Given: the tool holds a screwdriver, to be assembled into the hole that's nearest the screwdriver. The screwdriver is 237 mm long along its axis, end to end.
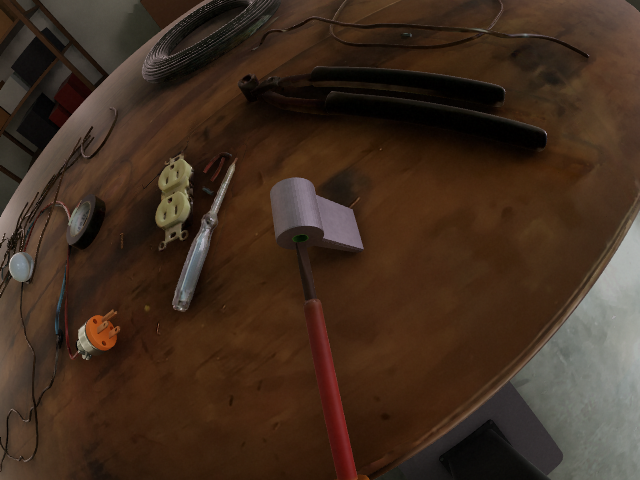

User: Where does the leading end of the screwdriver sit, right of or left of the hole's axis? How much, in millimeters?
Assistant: Left, 0.4 mm
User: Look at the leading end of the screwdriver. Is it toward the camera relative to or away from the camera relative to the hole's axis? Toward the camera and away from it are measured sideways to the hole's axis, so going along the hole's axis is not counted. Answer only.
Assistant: Away
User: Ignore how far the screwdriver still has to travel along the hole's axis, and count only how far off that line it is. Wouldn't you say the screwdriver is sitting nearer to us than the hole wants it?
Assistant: No
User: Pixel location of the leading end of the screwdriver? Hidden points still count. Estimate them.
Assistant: [300, 243]
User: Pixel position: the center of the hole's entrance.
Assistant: [300, 238]
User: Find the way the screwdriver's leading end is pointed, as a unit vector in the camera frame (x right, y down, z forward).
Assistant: [-0.19, -0.87, 0.45]
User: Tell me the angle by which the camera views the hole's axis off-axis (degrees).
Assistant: 62°
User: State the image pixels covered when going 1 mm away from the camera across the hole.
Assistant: 0.9
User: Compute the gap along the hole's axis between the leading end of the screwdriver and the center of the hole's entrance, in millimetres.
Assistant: 1.2 mm
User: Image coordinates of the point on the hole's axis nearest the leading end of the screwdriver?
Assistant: [300, 240]
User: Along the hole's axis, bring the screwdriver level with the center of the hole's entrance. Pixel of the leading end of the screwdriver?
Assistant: [300, 241]
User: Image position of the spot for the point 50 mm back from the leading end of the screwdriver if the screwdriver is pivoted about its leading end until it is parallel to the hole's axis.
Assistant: [318, 340]
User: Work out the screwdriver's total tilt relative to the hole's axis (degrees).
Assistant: 0°
